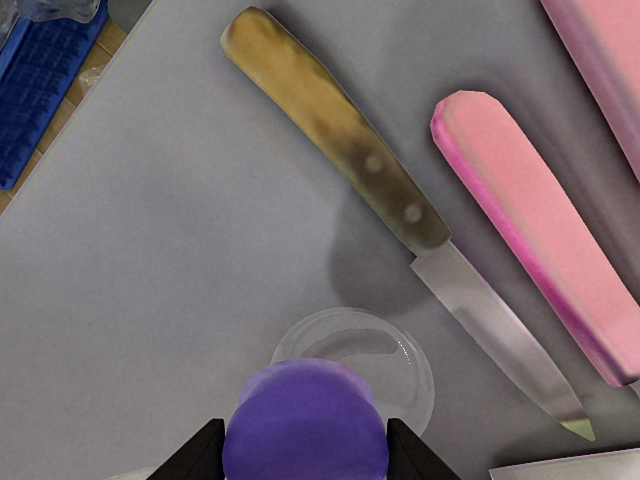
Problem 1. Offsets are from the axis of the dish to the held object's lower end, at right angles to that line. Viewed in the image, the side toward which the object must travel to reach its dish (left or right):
Right

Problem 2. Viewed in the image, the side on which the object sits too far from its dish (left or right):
Left

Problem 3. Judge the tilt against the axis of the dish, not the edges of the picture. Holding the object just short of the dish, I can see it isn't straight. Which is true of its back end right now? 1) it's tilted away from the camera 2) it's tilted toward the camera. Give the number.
1

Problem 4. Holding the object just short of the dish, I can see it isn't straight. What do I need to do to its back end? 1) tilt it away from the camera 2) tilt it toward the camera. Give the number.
2

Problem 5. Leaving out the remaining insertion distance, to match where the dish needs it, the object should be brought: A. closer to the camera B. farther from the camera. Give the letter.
B

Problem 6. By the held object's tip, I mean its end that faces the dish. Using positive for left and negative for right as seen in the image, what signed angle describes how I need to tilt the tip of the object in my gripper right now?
-16°

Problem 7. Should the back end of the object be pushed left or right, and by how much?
Left, 16°
